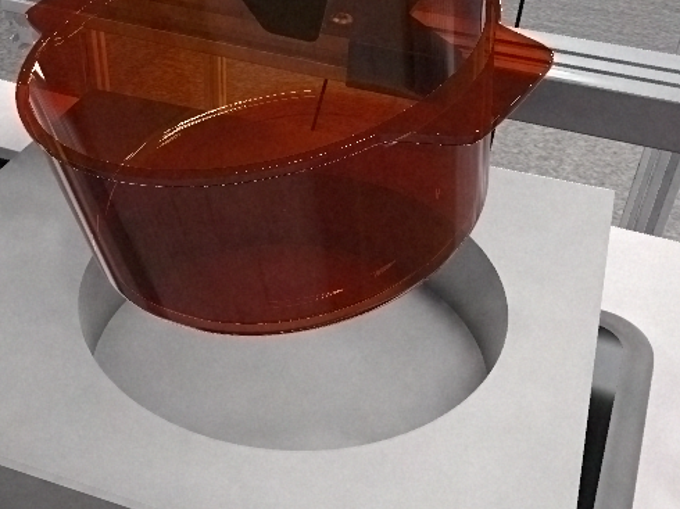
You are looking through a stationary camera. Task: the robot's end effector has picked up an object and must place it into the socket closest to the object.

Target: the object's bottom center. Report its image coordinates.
[285, 199]

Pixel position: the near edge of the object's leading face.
[282, 340]

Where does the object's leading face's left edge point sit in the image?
[103, 220]

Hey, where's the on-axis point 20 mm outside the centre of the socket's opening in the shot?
[296, 200]

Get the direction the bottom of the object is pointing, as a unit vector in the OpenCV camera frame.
[0.19, 0.72, 0.67]

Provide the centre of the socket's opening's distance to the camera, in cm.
17.4 cm

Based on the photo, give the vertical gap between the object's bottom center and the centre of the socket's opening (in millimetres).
8.5 mm

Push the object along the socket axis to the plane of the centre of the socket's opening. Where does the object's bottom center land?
[284, 232]

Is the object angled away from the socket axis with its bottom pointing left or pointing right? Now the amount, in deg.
right, 11°

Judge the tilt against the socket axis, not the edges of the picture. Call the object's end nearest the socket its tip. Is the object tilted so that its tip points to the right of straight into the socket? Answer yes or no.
yes

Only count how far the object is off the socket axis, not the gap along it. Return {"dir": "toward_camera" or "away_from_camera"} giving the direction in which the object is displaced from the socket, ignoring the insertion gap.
{"dir": "away_from_camera"}

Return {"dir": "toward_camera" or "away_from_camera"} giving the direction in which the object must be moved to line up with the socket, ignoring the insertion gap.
{"dir": "toward_camera"}

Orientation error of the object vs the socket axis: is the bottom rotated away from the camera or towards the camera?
away

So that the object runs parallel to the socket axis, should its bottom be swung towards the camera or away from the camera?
towards
